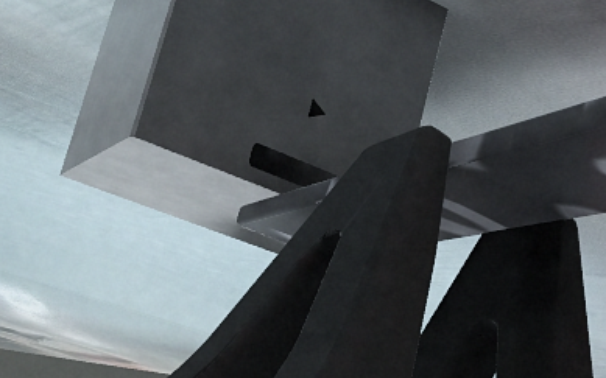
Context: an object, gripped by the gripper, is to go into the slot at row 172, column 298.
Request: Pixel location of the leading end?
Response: (286, 233)
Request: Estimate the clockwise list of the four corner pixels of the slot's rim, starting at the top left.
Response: (254, 141), (347, 179), (341, 202), (247, 165)
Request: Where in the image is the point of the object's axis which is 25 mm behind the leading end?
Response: (363, 215)
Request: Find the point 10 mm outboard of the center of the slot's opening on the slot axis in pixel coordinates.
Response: (326, 163)
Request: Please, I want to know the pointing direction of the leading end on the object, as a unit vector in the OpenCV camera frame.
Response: [-0.46, 0.08, 0.88]
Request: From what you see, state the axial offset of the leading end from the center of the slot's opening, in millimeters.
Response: 6
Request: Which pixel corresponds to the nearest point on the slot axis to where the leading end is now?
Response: (313, 167)
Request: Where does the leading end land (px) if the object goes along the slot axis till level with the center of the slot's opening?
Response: (271, 236)
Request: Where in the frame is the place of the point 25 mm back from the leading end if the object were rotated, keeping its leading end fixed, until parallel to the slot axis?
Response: (364, 217)
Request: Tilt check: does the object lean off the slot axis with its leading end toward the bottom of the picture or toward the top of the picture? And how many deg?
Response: 1° down
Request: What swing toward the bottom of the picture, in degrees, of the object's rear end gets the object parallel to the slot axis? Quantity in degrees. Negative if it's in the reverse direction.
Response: 1
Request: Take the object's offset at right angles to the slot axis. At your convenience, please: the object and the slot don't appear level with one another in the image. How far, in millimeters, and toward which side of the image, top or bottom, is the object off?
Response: Toward the bottom, 9 mm
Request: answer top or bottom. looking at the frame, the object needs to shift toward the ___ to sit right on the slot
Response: top
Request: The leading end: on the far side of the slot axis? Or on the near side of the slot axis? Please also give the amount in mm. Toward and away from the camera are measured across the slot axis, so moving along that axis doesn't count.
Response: 8 mm to the near side
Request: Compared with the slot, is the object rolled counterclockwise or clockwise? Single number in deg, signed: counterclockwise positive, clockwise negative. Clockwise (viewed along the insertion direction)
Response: -2
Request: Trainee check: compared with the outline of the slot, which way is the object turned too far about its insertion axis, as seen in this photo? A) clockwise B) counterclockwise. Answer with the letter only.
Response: A
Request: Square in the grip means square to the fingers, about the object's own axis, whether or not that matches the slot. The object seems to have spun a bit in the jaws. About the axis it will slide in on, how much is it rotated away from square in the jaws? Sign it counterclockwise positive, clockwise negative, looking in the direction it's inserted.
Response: 8°
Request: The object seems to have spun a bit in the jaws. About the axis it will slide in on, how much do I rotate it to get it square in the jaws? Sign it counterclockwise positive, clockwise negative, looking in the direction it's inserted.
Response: -8°
